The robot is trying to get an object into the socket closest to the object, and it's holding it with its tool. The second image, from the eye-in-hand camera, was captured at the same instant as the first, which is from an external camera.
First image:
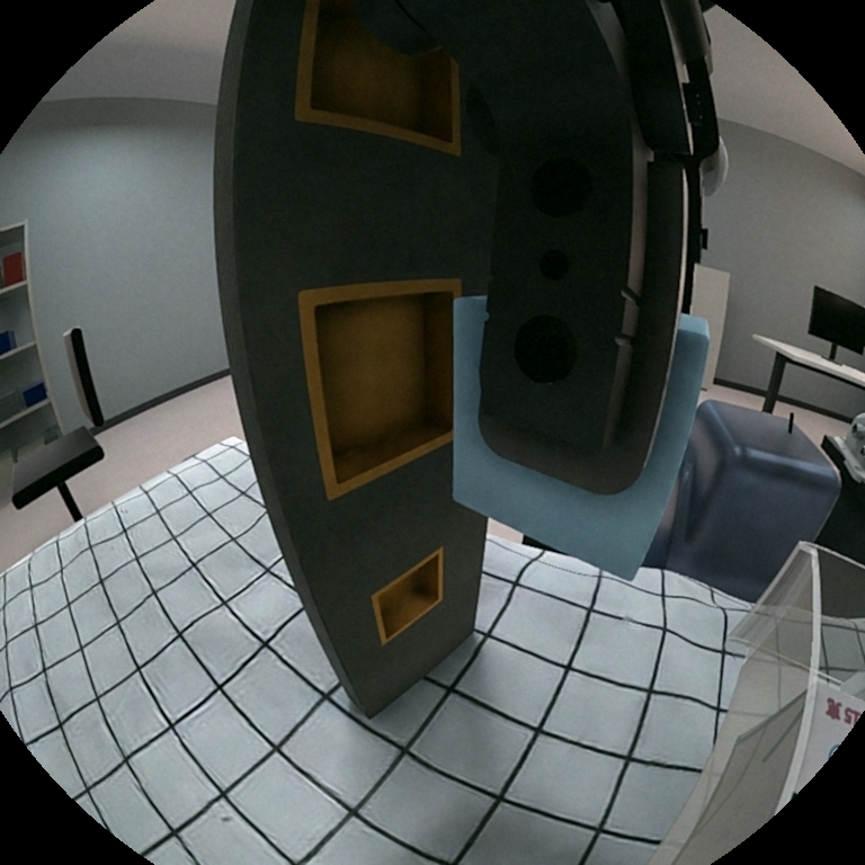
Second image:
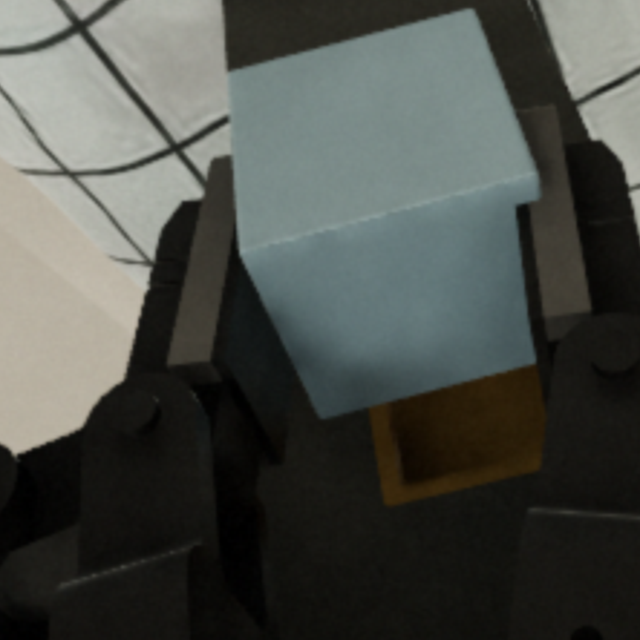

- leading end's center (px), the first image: (508, 385)
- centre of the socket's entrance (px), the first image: (397, 380)
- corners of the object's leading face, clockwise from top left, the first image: (451, 297), (550, 292), (539, 436), (451, 500)
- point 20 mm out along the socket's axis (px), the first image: (466, 403)
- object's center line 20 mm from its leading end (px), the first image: (604, 410)
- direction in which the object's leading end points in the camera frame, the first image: [-0.74, -0.28, 0.62]
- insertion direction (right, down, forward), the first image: [-0.71, -0.31, 0.63]
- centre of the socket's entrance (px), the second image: (491, 364)
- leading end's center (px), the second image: (420, 295)
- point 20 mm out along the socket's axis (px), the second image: (477, 286)
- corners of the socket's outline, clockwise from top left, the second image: (368, 308), (569, 260), (635, 430), (400, 486)
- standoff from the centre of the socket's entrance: 23 mm
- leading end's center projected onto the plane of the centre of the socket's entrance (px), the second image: (443, 387)
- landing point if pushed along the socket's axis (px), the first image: (425, 363)
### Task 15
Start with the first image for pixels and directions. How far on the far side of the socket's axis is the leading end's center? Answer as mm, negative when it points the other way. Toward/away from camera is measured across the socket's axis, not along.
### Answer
7
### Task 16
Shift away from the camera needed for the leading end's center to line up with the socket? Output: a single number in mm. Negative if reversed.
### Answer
-7
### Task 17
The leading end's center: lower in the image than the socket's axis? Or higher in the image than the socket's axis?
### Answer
higher
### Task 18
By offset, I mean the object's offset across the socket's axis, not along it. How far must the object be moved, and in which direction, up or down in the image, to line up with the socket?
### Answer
6 mm down
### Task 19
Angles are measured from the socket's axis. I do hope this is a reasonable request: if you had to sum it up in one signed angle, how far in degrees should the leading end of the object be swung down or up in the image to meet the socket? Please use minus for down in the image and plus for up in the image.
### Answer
+2°
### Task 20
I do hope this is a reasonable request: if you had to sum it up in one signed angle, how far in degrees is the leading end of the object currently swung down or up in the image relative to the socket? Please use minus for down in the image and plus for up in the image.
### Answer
-2°
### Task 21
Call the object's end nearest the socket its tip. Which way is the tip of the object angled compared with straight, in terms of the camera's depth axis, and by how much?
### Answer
Toward the camera, 2°
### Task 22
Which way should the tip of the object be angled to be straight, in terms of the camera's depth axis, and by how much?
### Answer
Away from the camera, 2°
